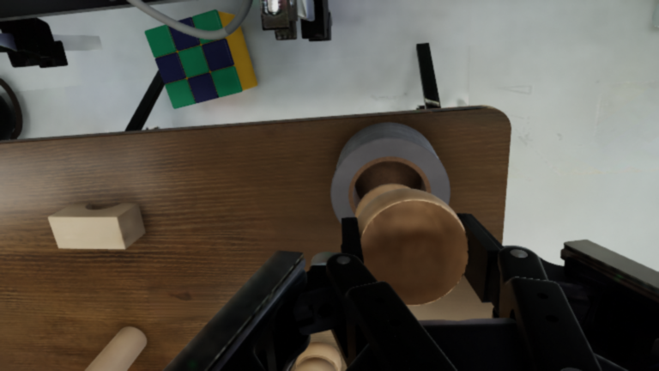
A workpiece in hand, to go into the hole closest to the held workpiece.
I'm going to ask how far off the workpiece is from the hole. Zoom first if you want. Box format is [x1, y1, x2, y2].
[270, 151, 490, 371]
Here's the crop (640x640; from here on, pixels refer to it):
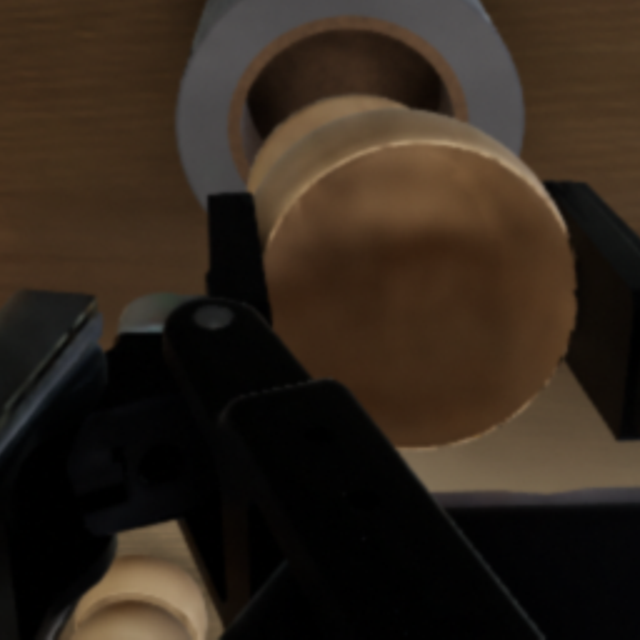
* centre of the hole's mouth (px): (346, 130)
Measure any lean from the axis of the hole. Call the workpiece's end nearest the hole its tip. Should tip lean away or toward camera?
toward
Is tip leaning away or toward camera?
away
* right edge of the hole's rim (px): (454, 119)
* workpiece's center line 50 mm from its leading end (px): (405, 281)
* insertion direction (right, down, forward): [0.11, -0.35, 0.93]
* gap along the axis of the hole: 34 mm
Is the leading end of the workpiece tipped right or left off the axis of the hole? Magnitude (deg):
left, 7°
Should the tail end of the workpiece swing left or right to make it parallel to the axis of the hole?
left
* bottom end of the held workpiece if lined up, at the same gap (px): (353, 198)
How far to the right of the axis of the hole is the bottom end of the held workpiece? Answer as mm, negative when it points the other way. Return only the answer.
0
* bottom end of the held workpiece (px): (352, 198)
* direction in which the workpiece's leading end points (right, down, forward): [0.01, -0.15, 0.99]
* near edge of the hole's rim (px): (336, 29)
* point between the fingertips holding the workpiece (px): (388, 236)
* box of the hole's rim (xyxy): [241, 29, 454, 224]
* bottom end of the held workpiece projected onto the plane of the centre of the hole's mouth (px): (345, 130)
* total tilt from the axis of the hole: 13°
